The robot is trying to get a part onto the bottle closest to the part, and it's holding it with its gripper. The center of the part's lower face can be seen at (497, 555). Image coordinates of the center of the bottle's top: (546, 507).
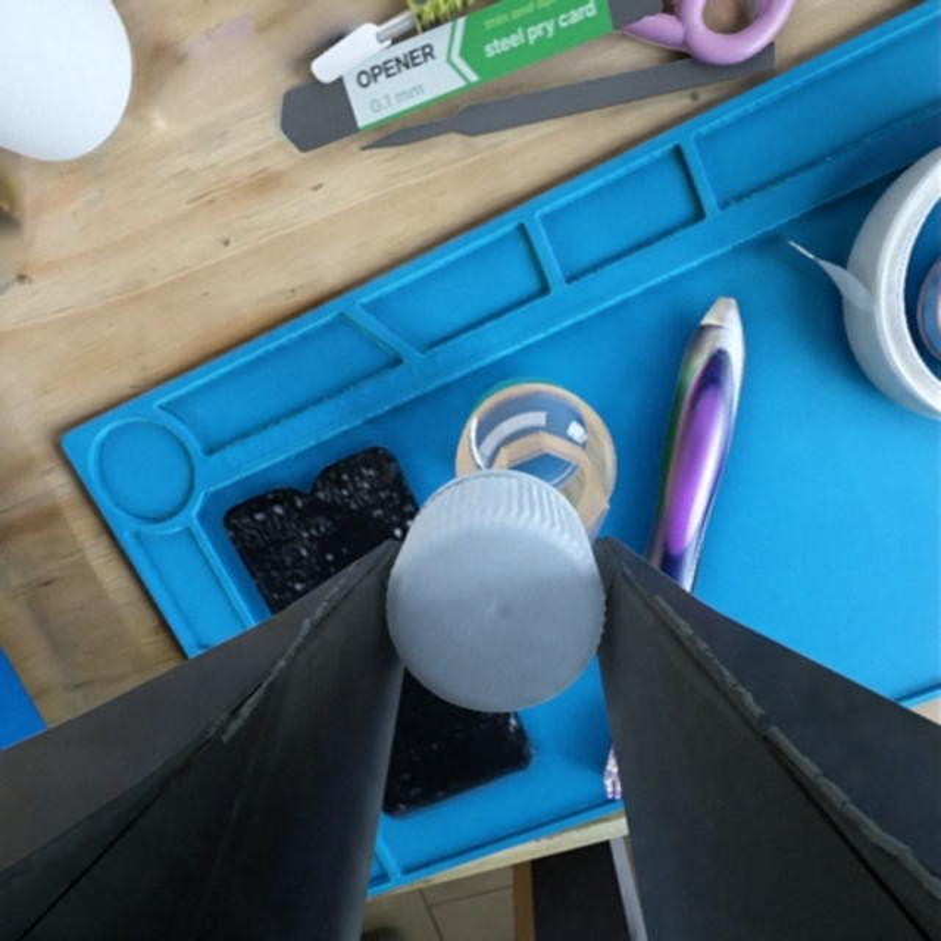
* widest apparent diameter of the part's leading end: 180 px
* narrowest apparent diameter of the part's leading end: 167 px
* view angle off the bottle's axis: 16°
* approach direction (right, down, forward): [0.05, -0.21, 0.98]
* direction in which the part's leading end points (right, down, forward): [0.06, -0.24, 0.97]
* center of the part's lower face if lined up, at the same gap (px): (556, 543)
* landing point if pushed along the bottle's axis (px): (497, 518)

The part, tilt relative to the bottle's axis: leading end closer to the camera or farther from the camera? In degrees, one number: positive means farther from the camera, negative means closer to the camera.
-1

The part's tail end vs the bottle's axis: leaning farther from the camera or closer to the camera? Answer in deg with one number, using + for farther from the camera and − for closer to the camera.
1

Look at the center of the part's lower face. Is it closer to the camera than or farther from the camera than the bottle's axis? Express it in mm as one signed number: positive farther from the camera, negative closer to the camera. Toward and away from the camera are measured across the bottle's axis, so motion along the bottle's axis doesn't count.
1.1

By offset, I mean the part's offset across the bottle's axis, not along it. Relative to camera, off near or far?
Far

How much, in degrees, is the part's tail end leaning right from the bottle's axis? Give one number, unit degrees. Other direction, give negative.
-1
